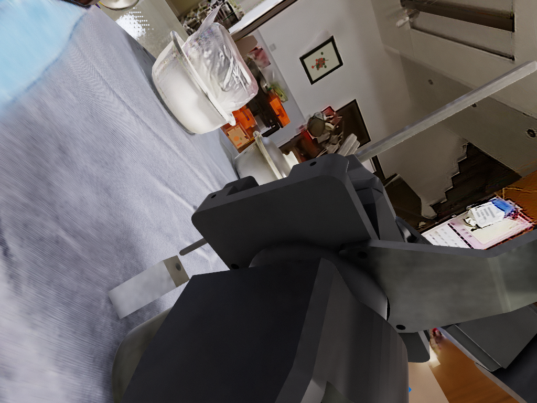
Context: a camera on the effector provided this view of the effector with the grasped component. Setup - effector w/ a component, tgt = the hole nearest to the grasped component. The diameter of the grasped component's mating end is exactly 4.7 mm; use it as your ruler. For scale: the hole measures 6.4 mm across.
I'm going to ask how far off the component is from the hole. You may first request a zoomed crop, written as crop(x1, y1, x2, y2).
crop(140, 220, 240, 320)
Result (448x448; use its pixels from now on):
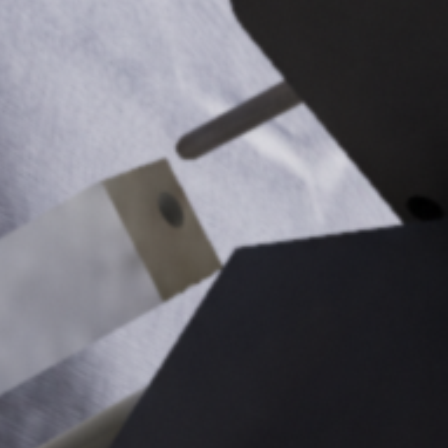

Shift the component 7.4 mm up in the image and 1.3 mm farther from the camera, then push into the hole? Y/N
No. That move goes the wrong way. Move the component 7.4 mm down in the image and 1.3 mm farther from the camera. Then push it straight in.
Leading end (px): (181, 151)
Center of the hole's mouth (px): (171, 209)
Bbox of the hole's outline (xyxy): [158, 192, 184, 228]
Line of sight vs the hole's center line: 61 degrees
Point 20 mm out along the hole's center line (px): (271, 152)
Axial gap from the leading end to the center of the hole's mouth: 7.3 mm
